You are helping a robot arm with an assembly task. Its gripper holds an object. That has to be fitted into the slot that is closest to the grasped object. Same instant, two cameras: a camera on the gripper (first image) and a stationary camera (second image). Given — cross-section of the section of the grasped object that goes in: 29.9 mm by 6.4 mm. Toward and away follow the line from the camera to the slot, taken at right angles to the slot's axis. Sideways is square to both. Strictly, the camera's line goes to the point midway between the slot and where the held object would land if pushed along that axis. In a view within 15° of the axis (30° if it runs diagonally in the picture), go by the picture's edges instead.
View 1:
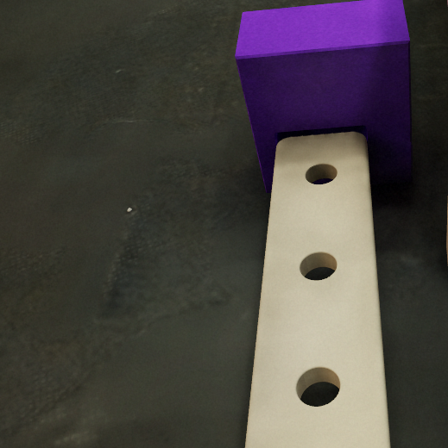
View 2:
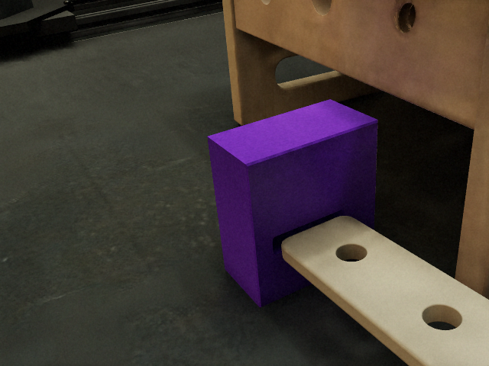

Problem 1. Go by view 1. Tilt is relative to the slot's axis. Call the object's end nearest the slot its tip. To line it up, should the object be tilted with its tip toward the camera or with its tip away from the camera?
Tilt it 3° with its tip toward the camera.
